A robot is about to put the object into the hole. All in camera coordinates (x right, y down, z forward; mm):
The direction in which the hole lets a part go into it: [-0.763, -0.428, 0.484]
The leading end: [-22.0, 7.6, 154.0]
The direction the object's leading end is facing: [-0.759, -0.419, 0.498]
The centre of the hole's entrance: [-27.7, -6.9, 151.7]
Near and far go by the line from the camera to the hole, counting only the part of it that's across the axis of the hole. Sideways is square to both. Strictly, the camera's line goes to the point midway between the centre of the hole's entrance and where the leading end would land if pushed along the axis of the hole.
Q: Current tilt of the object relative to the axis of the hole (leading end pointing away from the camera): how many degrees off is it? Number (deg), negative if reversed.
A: +0.9

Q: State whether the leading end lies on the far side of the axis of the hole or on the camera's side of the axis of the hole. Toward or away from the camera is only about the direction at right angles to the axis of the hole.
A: far side

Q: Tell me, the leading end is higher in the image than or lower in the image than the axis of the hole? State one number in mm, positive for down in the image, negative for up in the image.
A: +9.0

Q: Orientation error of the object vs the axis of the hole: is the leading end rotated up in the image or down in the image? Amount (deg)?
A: down, 0.3°
